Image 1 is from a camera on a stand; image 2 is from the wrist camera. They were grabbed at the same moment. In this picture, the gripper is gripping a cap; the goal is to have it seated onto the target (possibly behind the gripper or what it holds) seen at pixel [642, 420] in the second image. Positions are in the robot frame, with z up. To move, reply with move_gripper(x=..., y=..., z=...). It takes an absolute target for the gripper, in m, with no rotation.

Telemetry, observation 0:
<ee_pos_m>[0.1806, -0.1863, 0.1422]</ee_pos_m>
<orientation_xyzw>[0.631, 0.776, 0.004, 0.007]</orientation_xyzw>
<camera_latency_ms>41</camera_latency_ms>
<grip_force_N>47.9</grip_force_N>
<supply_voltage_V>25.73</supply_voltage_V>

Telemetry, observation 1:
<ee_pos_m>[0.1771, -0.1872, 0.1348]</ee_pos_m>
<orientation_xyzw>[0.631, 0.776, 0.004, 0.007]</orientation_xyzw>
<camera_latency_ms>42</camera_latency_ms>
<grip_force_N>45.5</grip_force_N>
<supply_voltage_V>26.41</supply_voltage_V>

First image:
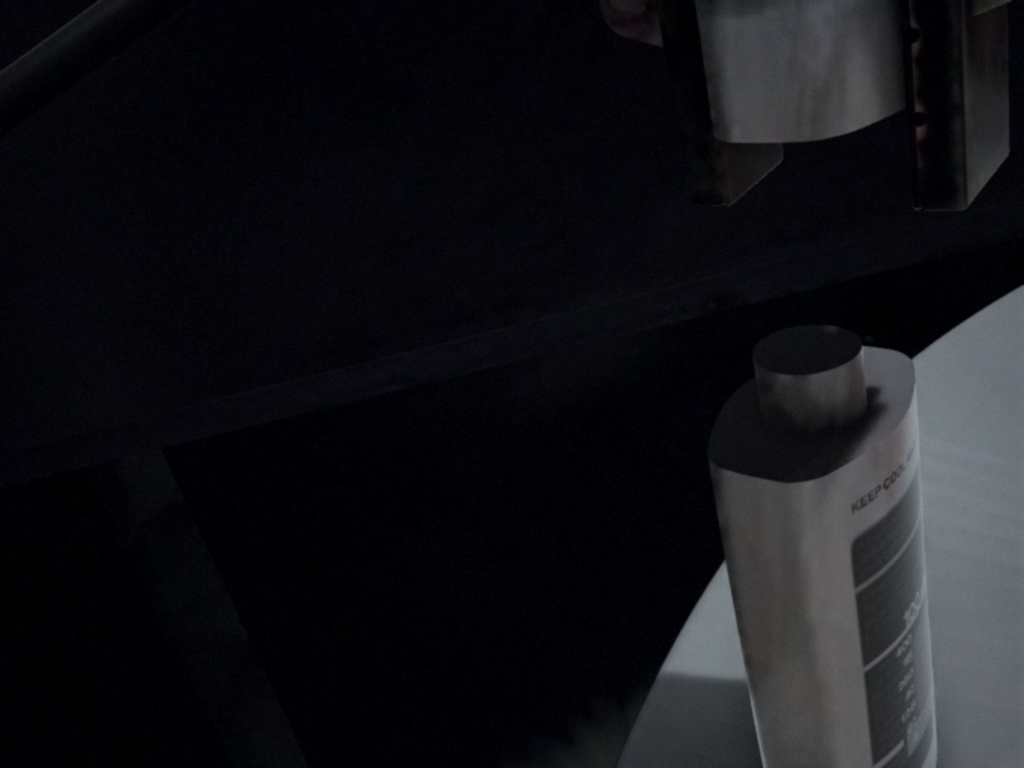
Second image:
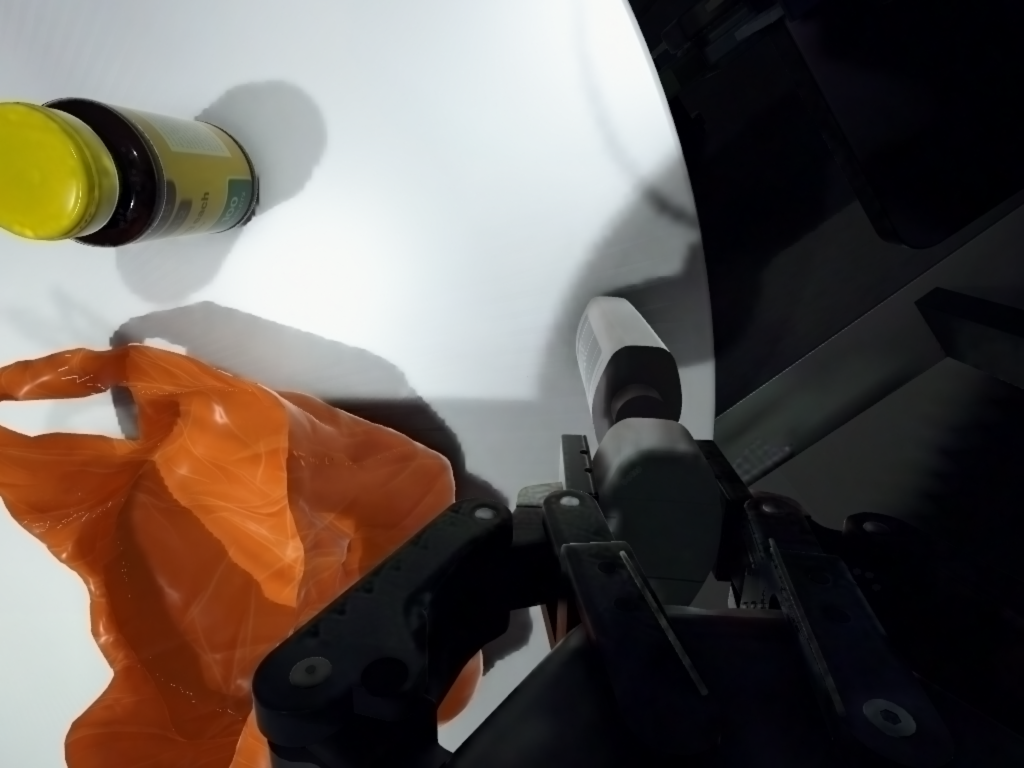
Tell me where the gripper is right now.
[0.1771, -0.1872, 0.1348]
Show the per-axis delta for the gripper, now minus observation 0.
[-0.0035, -0.0009, -0.0074]
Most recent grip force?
45.5 N
